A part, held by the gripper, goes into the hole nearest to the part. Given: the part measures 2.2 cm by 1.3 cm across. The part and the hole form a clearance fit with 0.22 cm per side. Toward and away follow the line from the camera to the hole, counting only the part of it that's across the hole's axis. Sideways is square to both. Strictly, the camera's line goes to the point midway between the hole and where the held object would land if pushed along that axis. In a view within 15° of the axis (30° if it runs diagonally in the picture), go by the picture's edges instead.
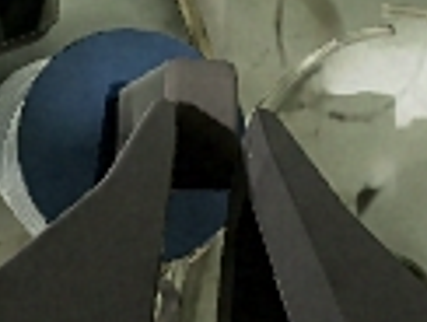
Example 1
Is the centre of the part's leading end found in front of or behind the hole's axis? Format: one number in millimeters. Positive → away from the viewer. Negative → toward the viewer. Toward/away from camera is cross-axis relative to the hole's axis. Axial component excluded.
0.3

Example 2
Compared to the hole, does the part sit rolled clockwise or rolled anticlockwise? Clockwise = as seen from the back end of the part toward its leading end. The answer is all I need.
Anticlockwise

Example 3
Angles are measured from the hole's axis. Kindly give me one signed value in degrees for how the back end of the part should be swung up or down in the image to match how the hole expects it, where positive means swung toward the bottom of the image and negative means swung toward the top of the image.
-4°

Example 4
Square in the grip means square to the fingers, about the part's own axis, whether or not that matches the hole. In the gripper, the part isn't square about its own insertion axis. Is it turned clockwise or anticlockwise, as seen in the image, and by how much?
anticlockwise, 11°

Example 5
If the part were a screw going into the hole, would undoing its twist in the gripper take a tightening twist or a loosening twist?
It would take a tightening twist of 11 degrees.

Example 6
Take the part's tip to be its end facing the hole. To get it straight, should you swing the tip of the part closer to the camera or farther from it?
closer

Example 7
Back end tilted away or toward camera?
toward
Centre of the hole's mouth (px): (139, 143)
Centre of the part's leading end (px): (146, 139)
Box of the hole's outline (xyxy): [92, 78, 183, 209]
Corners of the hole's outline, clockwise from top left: (108, 78), (183, 93), (170, 209), (92, 197)
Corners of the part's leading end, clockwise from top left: (117, 86), (176, 89), (175, 191), (115, 190)
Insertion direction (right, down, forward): [-0.34, 0.15, 0.93]
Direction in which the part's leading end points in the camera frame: [-0.31, 0.05, 0.95]
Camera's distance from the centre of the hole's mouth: 15.9 cm
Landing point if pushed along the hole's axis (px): (140, 142)
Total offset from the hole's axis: 0.3 mm
